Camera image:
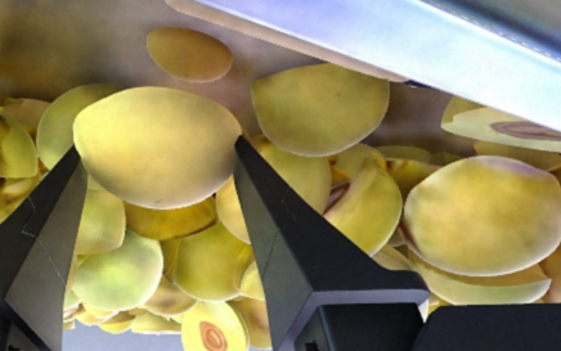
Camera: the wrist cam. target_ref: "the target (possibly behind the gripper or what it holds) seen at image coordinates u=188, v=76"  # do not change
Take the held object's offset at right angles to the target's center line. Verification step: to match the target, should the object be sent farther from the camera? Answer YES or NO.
NO

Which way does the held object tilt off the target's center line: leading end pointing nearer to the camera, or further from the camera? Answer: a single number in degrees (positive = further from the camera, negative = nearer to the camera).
13

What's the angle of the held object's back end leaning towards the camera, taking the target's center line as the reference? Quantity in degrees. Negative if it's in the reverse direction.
13

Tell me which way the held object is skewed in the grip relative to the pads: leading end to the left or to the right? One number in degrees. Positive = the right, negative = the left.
-2

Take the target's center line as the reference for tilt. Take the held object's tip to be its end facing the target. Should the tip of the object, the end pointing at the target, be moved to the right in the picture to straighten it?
Yes

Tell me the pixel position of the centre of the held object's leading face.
(158, 136)

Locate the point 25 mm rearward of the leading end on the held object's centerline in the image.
(161, 192)

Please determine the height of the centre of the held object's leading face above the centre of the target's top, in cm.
2.7 cm

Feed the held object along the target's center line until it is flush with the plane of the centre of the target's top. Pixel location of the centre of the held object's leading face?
(164, 78)

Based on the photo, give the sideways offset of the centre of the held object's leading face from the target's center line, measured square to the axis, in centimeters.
1.1 cm
